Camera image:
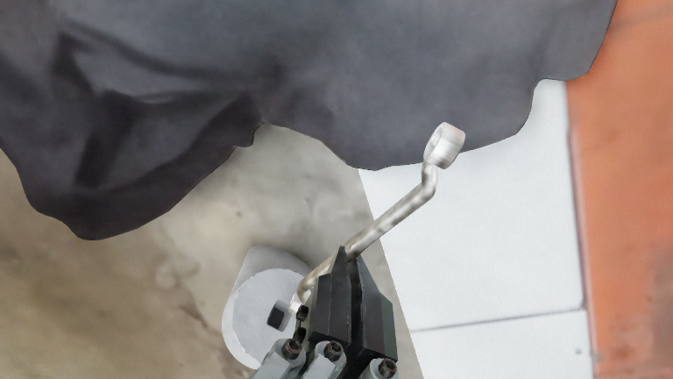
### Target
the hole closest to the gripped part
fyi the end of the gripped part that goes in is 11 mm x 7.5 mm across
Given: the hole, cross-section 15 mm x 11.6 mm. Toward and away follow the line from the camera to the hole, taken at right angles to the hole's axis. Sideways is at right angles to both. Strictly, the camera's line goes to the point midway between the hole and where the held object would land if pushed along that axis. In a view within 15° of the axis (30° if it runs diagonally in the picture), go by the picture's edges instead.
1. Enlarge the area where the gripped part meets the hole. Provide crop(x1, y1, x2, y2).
crop(250, 270, 350, 370)
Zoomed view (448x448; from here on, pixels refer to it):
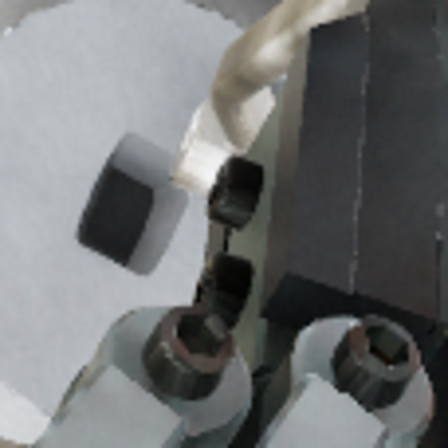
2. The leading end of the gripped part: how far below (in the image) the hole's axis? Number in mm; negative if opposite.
-0.7
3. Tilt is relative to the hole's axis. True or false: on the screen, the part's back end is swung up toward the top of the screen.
True
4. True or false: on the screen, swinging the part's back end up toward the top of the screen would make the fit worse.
True
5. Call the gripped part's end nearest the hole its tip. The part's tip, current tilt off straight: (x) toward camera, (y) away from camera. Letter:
x
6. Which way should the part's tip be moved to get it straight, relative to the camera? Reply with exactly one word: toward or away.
away
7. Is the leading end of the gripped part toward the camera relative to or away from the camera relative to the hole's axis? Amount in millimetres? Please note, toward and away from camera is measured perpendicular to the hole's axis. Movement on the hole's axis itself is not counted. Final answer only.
Away, 8.4 mm
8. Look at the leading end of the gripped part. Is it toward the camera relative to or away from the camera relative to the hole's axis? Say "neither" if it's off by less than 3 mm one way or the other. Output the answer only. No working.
Away
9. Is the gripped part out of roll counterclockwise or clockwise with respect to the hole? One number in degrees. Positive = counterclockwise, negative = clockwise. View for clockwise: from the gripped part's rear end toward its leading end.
1
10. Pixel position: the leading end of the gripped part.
[199, 163]
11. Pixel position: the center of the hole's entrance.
[137, 203]
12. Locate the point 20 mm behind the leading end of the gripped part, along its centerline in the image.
[257, 120]
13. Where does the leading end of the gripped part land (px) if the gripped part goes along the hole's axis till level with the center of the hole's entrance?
[192, 167]
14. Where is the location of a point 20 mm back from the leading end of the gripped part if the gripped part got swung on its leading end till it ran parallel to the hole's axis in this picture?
[253, 134]
